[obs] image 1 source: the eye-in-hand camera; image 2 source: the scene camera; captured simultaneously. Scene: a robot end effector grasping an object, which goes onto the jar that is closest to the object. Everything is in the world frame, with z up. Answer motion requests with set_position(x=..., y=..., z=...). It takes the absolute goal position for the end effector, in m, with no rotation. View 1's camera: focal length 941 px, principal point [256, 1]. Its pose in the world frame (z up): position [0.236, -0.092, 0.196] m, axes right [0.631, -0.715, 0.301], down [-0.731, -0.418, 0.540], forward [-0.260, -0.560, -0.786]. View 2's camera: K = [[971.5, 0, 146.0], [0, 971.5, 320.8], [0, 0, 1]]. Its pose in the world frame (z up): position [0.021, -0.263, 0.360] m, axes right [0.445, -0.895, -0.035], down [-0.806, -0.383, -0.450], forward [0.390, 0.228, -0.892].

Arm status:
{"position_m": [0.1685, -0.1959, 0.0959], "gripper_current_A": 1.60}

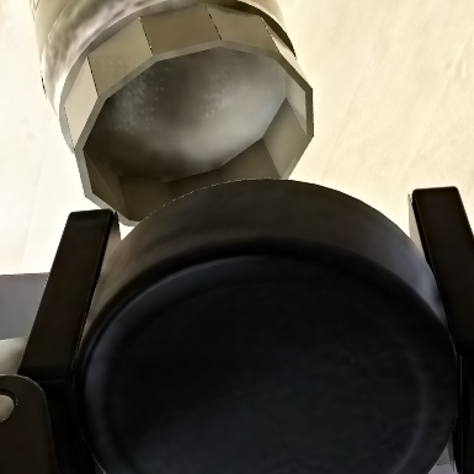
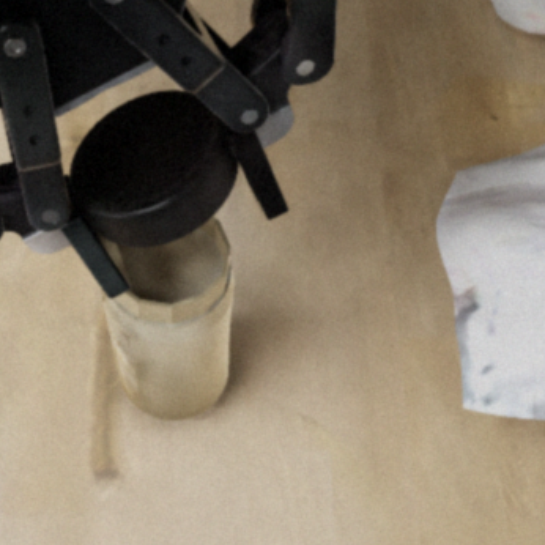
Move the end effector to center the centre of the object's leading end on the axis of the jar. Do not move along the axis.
set_position(x=0.1685, y=-0.1966, z=0.0959)

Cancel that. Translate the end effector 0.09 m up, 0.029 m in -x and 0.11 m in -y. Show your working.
Now at [0.1685, -0.1959, 0.0959]
Move by [-0.0290, -0.1100, 0.0900]
x: 0.1685 - 0.0290 = 0.1395
y: -0.1959 - 0.1100 = -0.3059
z: 0.0959 + 0.0900 = 0.1859
Answer: set_position(x=0.1395, y=-0.3059, z=0.1859)
